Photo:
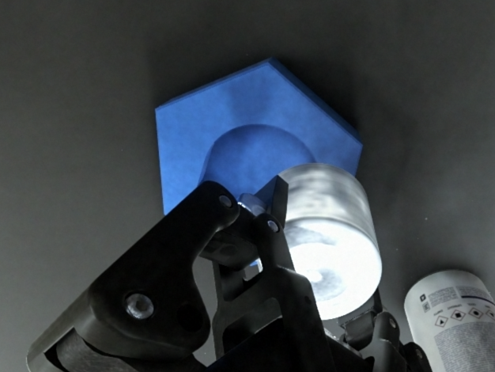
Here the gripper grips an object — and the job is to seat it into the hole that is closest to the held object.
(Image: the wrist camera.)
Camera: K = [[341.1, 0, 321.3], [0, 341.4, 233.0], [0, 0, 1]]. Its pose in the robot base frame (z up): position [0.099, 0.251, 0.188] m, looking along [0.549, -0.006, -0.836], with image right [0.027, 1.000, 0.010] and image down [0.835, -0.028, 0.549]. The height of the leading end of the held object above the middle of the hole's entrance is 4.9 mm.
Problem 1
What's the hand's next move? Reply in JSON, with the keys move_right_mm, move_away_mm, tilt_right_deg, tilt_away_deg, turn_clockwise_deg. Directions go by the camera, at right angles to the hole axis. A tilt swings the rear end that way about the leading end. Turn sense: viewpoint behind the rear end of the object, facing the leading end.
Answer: {"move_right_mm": -30.4, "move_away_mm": -9.9, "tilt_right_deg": -1, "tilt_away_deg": -3, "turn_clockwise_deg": 0}

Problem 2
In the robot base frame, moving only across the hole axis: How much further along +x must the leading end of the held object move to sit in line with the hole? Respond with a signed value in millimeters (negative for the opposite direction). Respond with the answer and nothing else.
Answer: -16.9

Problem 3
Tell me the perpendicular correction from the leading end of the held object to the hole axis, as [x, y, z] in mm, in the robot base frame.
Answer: [-16.9, -27.2, 0.0]

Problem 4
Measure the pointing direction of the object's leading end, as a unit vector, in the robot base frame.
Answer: [-0.05, 0.00, -1.00]

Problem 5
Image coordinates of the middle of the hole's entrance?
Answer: (257, 182)

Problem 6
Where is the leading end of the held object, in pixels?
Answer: (310, 213)

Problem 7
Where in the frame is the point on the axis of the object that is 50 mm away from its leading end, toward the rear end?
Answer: (308, 277)

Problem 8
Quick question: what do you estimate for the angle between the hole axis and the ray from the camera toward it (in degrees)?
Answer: 27°

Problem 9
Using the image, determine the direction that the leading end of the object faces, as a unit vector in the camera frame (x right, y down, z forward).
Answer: [-0.01, -0.59, 0.80]

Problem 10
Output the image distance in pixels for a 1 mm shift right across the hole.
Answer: 1.9

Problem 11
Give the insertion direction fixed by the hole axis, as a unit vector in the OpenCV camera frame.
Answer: [-0.01, -0.55, 0.84]

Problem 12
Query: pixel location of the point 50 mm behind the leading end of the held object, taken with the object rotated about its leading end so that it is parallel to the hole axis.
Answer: (308, 272)

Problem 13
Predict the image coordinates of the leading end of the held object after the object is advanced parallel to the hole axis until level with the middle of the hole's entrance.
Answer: (310, 208)

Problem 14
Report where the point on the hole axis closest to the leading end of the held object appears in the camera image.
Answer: (256, 186)
